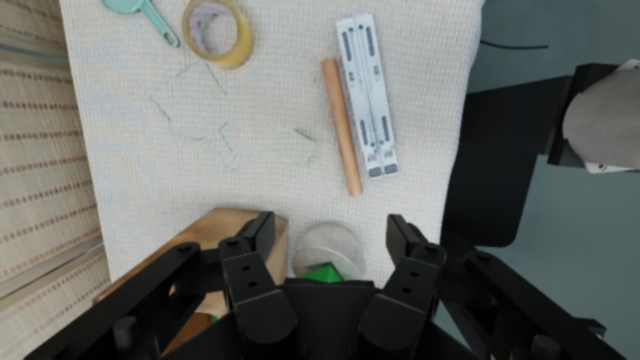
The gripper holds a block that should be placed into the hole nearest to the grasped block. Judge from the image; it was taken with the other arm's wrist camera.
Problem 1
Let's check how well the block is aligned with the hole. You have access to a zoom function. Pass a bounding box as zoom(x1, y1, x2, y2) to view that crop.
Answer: zoom(280, 230, 380, 330)
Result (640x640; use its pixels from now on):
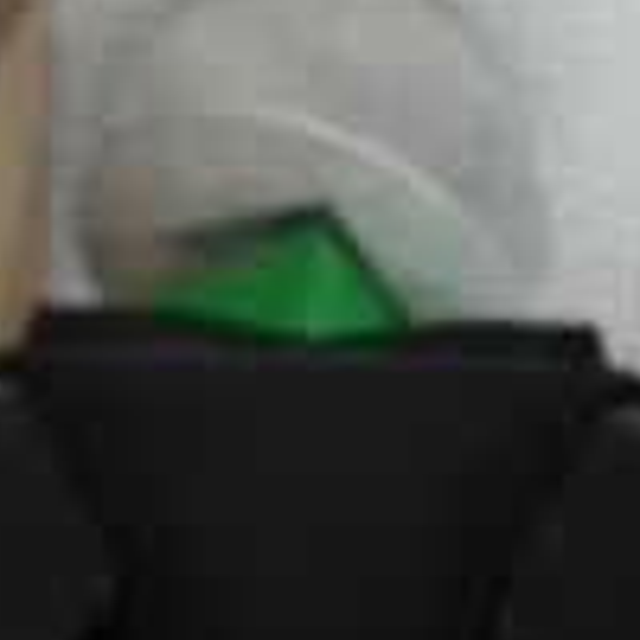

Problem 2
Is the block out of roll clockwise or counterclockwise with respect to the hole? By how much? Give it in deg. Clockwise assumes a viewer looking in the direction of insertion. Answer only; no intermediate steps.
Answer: 2 degrees counterclockwise

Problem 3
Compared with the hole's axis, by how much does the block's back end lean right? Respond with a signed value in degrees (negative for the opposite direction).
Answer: 10

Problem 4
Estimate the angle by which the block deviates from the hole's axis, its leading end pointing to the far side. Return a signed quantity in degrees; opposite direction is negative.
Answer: 5

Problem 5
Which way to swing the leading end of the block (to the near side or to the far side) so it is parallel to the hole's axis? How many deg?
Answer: 5 degrees to the near side

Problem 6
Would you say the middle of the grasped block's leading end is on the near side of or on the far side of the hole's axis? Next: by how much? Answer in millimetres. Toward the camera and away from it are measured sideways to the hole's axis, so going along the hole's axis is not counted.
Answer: Can't tell exactly from this view: probably between 2.0 mm to the near side and 11.0 mm to the far side. I'd look again from closer, or from another side.
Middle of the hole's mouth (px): (294, 296)
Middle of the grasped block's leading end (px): (286, 331)
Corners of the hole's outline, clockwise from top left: (154, 233), (328, 200), (440, 361), (264, 383)
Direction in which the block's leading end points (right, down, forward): [0.16, -0.46, 0.87]
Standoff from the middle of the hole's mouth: 9.4 mm
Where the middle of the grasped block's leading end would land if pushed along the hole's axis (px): (297, 304)
